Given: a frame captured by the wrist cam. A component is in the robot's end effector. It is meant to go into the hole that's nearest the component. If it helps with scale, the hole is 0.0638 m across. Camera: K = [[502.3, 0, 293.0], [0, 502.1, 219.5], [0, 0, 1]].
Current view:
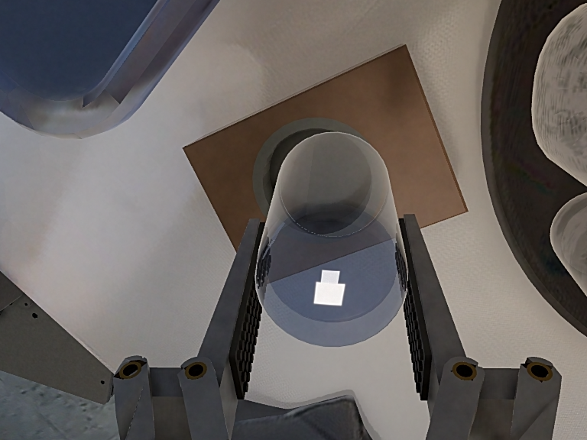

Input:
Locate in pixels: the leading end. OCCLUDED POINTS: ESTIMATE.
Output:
(332, 186)

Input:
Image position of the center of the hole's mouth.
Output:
(316, 183)

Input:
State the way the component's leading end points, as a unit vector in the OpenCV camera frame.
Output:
[0.08, -0.34, 0.94]

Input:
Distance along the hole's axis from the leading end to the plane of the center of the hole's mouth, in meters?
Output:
0.0075 m

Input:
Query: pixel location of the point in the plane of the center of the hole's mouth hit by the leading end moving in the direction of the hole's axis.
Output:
(333, 183)

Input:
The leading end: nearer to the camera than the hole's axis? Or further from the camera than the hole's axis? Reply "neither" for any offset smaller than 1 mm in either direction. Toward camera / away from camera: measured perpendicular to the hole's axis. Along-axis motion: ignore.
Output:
Nearer

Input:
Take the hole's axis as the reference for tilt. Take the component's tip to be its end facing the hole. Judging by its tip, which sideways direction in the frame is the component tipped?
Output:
Left

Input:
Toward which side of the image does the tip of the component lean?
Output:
Left
